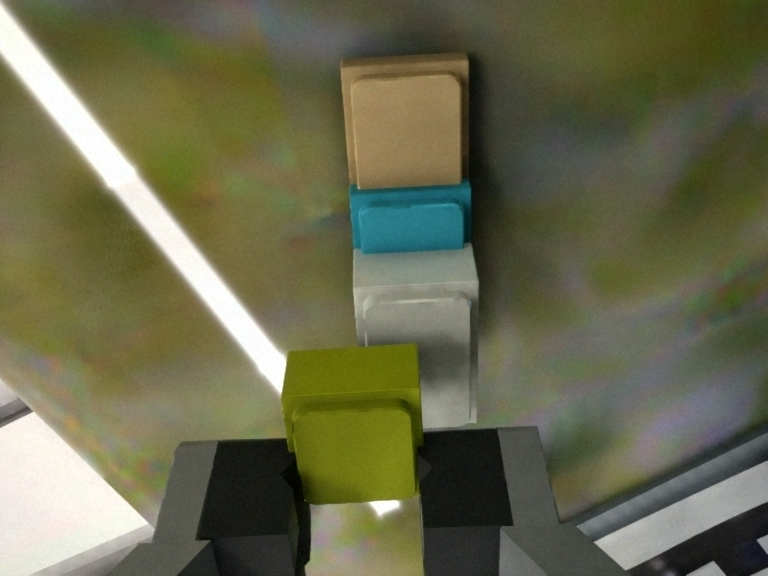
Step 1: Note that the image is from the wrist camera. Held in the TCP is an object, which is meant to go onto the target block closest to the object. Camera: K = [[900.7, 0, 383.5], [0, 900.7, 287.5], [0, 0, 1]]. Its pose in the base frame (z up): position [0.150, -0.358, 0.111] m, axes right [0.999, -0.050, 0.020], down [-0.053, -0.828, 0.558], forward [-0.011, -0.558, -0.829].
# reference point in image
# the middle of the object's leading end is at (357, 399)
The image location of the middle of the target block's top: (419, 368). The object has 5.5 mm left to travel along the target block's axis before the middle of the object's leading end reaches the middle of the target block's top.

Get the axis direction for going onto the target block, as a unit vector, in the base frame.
[0.00, 0.00, -1.00]

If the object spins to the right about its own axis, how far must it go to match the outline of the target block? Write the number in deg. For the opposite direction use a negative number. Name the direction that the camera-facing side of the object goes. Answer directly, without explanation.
0.9
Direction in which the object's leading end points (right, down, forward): [-0.01, -0.48, 0.88]
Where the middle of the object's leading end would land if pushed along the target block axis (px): (357, 371)
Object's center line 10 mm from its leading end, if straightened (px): (357, 456)
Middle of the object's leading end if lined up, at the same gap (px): (421, 396)

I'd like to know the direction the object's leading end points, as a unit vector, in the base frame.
[0.01, -0.09, -1.00]

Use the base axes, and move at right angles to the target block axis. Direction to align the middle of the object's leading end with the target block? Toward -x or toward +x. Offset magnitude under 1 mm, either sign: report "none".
+x
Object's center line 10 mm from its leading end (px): (355, 450)

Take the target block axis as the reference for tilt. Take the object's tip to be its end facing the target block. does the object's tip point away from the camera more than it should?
yes
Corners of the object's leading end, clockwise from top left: (287, 350), (416, 342), (423, 445), (301, 452)
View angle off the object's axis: 35.9°

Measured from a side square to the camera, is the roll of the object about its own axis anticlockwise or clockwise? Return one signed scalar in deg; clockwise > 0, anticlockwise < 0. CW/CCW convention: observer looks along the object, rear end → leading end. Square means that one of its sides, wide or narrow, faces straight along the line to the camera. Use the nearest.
-6.0

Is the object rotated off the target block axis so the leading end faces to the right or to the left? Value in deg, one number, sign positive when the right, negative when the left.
0.4

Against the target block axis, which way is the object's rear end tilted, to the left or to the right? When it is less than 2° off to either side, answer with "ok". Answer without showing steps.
ok
